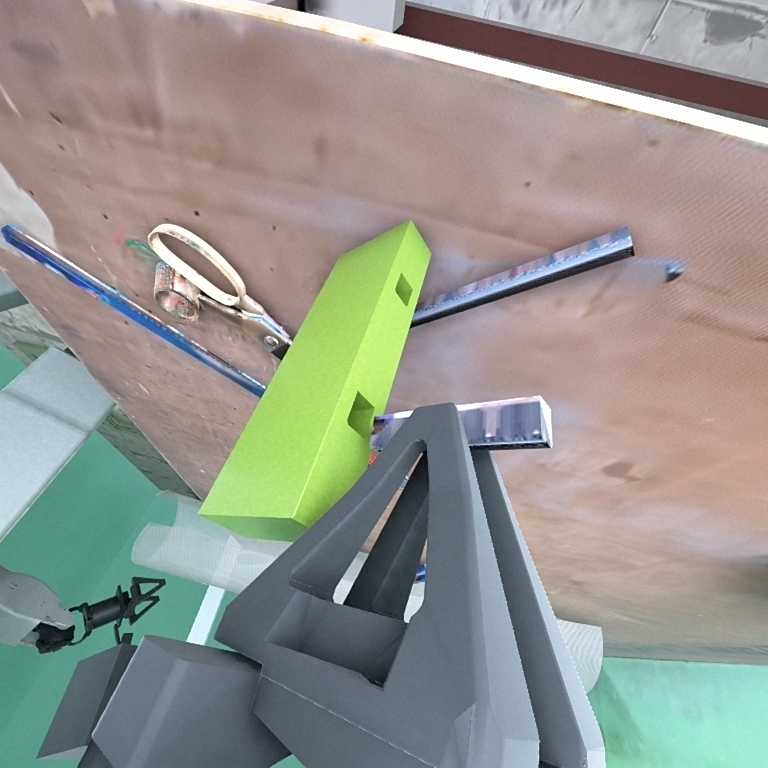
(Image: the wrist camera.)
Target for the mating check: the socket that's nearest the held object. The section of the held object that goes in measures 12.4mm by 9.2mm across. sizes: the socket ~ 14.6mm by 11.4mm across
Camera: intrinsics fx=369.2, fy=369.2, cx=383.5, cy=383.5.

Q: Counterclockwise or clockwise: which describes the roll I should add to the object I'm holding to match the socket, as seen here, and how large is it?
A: Clockwise, 12°.
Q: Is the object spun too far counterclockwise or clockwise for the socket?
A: Counterclockwise
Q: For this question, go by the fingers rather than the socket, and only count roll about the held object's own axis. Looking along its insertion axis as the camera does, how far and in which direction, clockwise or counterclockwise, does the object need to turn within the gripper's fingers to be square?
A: It needs to turn 10° clockwise in the fingers.
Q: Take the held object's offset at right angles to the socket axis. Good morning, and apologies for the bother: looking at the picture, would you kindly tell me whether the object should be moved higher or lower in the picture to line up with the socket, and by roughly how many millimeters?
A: Higher, by 9 mm
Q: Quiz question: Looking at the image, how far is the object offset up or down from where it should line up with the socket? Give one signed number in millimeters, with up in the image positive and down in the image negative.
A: -9 mm
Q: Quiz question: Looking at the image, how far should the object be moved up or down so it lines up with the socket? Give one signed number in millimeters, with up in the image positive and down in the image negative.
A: +9 mm
